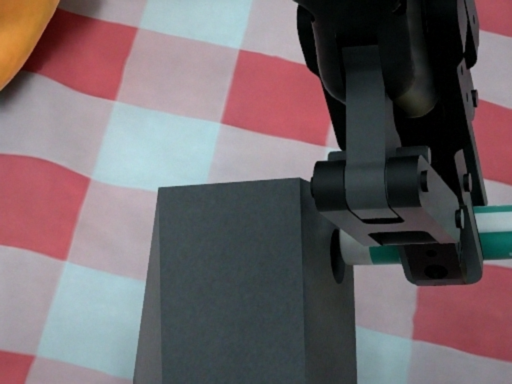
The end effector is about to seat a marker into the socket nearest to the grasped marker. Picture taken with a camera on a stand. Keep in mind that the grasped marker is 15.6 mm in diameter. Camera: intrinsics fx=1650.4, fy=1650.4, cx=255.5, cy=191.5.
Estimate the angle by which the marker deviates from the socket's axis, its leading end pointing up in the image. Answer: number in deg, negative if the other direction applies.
+1
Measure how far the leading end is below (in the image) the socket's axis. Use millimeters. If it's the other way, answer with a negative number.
-4.6
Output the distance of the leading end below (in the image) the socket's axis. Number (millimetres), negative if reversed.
-4.6
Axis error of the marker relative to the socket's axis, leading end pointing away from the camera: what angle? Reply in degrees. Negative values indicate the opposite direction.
-2
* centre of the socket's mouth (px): (337, 256)
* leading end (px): (344, 240)
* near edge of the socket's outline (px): (330, 256)
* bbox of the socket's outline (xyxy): [330, 228, 345, 284]
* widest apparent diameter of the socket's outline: 56 px
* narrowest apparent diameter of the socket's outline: 14 px
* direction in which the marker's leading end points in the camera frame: [-0.96, 0.06, 0.28]
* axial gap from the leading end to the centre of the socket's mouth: 2.2 mm
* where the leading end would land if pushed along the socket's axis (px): (336, 240)
